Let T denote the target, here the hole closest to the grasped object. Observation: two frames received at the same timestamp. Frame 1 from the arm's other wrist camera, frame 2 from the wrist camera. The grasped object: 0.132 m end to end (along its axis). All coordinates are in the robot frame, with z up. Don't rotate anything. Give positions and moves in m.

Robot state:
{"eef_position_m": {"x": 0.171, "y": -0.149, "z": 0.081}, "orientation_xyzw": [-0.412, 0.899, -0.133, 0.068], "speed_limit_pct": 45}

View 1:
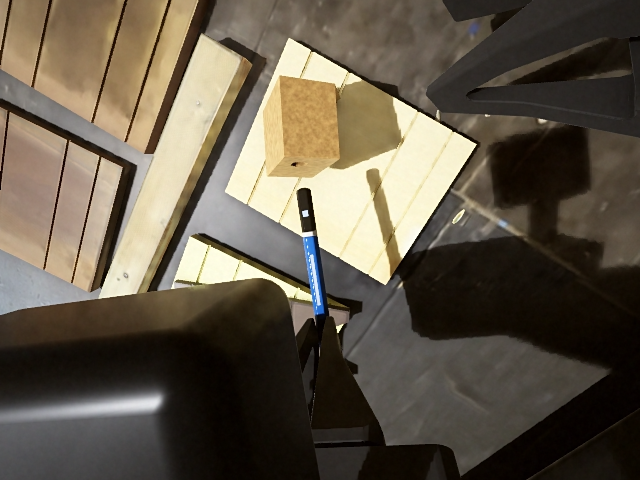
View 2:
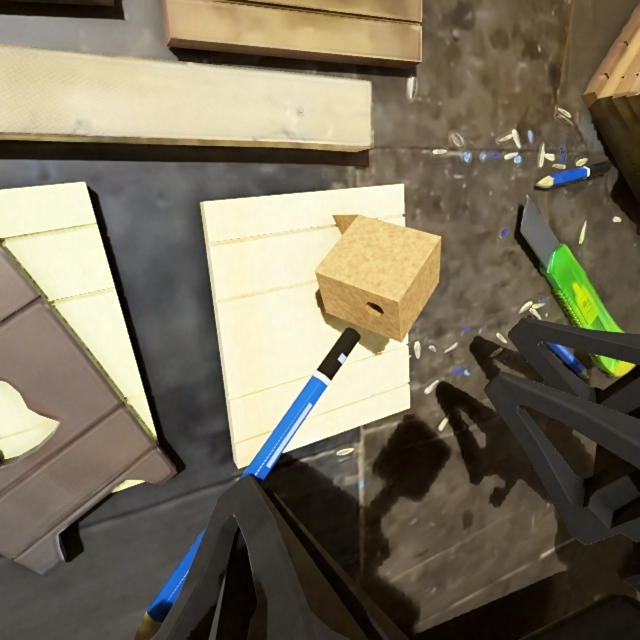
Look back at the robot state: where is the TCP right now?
{"x": 0.171, "y": -0.149, "z": 0.081}
